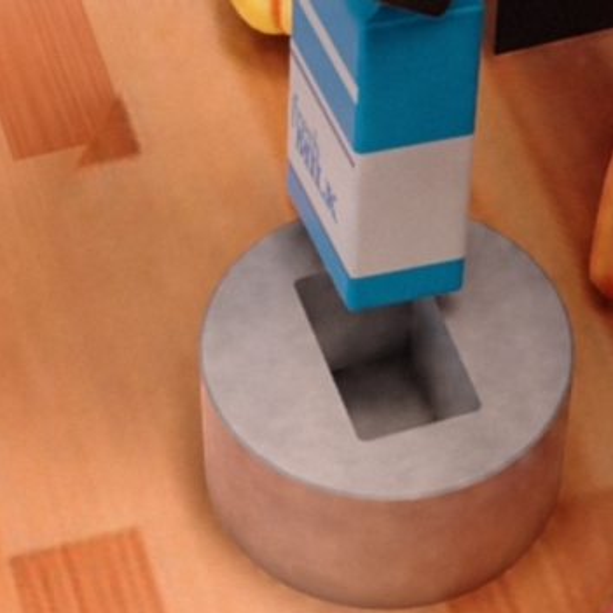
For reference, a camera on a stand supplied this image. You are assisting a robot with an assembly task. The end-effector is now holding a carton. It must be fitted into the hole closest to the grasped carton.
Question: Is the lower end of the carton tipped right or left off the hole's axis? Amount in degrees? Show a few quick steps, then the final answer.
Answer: Lower end at (373, 240)
50 mm back along its center line: (382, 51)
If it were straight, that would be at (375, 84)
The difference has a component of 6.1 px right
At about 4.92 px/mm, that's 6.1 / 4.92 = 1.2 mm
Its back end leans asin(1.2 / 50) = 1° that way, so its lower end points left
=> Left, 1°
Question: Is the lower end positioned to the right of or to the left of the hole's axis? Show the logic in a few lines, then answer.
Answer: Lower end at (373, 240), hole at (386, 343)
Gap along the axis ≈ 5.9 mm
Pushed straight in, it lands at (372, 258)
Its miss has a component of 15.4 px left
Scale that way ≈ 4.67 px/mm
Offset = 15.4 / 4.67 = 3.3 mm
=> Left
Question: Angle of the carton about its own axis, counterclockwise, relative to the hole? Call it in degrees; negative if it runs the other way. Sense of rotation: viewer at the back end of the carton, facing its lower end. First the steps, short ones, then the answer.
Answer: Across its lower end, its midline runs from (315, 251) to (429, 230)
Matched to the hole, that would run from (315, 251) to (429, 229)
So it's rolled about 0°
=> 0
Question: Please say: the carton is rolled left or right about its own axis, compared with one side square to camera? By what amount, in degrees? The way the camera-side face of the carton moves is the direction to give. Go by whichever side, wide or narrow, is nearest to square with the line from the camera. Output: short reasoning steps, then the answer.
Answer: Across its lower end, its midline runs from (315, 251) to (429, 230)
Square to the camera, that would run from (312, 237) to (433, 243)
So it's rolled about 21° right
=> Right, 21°
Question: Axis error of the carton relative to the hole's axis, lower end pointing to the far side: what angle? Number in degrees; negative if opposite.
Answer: -12
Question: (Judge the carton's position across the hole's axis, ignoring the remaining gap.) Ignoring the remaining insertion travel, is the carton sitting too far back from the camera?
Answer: Yes.
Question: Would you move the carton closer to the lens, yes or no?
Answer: Yes
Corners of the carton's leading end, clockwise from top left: (284, 190), (396, 169), (464, 293), (348, 315)
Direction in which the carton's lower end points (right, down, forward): [-0.01, 0.74, 0.68]
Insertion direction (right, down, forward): [0.02, 0.59, 0.81]
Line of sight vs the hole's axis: 37°
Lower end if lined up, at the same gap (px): (386, 326)
